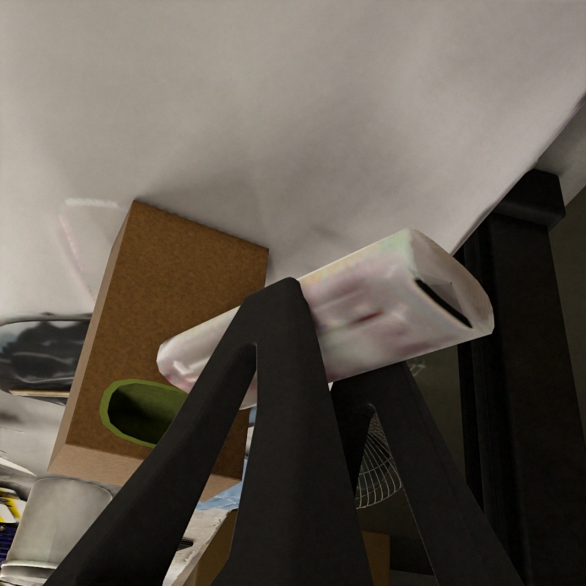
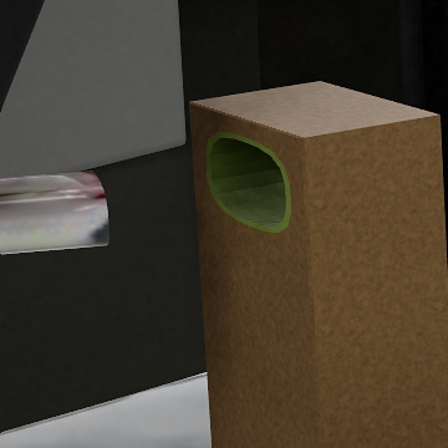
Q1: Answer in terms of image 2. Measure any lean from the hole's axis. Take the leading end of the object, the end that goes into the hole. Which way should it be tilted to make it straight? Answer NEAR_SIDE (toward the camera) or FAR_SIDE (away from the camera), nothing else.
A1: FAR_SIDE
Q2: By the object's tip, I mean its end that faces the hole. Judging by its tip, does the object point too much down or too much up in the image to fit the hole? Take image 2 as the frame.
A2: down
